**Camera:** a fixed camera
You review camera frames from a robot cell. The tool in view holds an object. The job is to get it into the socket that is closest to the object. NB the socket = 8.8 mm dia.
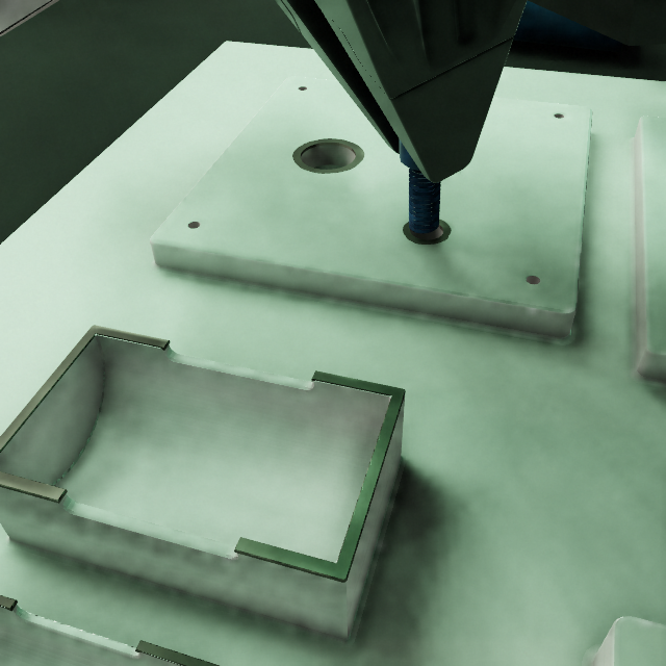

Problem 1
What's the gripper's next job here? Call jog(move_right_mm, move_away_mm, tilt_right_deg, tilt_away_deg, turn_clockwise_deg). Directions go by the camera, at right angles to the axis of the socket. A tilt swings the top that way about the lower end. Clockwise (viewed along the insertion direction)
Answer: jog(0.8, 1.8, 2, 3, 0)
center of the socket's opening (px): (426, 230)
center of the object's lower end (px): (423, 224)
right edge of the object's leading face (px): (439, 225)
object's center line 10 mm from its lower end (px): (424, 192)
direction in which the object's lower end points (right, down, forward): [0.07, 0.70, 0.71]
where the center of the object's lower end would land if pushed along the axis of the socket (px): (423, 233)
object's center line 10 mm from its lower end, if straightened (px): (426, 191)
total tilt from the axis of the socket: 4 degrees
